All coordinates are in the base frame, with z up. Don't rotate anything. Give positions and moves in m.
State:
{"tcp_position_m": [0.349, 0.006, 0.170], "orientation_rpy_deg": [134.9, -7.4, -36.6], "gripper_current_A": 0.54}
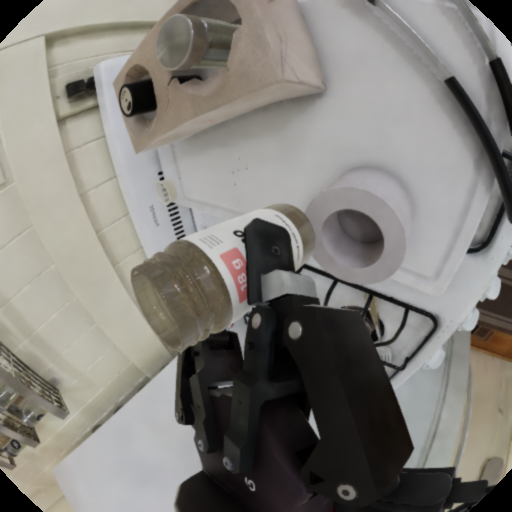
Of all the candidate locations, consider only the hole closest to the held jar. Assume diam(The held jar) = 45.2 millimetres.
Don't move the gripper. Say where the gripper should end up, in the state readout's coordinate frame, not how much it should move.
[0.349, 0.006, 0.170]
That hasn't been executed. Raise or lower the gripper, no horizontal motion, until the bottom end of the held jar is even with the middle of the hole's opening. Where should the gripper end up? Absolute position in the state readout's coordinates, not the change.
[0.349, 0.006, 0.144]
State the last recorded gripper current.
0.54 A
